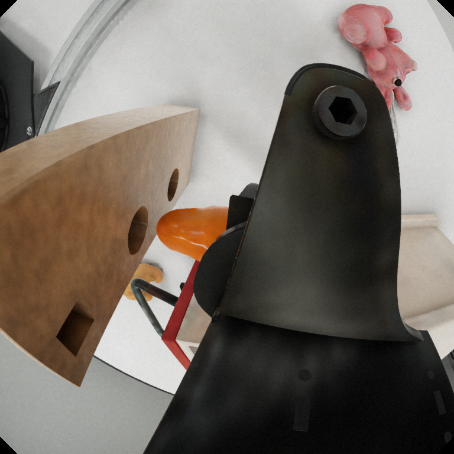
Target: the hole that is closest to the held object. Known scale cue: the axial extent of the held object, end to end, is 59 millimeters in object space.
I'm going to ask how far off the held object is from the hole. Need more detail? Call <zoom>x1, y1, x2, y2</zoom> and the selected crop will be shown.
<zoom>80, 160, 220, 300</zoom>
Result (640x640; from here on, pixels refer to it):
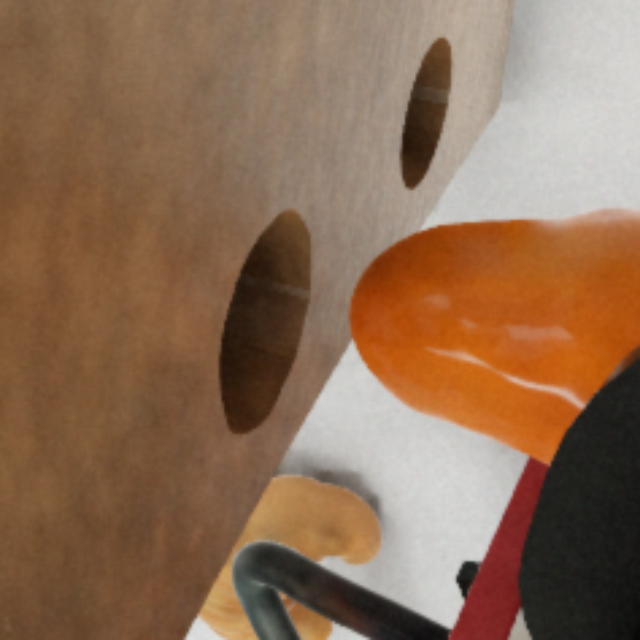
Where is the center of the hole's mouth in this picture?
(268, 323)
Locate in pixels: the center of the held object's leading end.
(351, 303)
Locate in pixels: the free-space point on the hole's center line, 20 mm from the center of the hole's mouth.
(493, 380)
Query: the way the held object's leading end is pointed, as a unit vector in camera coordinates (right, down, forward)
[-0.97, -0.17, -0.19]
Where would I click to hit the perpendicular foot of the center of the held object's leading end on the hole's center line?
(336, 341)
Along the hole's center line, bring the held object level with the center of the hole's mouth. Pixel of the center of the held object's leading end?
(283, 286)
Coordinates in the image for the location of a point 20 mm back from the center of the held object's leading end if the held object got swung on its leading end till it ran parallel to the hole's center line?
(580, 359)
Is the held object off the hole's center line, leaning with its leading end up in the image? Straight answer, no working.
no
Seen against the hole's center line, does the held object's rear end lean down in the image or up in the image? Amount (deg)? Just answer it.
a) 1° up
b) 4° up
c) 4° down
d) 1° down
b
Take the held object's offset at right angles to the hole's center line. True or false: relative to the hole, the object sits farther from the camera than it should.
True
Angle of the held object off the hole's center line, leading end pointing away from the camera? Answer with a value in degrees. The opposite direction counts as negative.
-9
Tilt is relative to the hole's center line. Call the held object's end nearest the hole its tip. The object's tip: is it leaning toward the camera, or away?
toward
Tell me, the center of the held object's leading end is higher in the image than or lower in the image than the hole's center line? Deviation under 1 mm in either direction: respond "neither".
higher
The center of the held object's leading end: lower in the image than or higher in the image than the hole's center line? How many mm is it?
higher, 3.3 mm
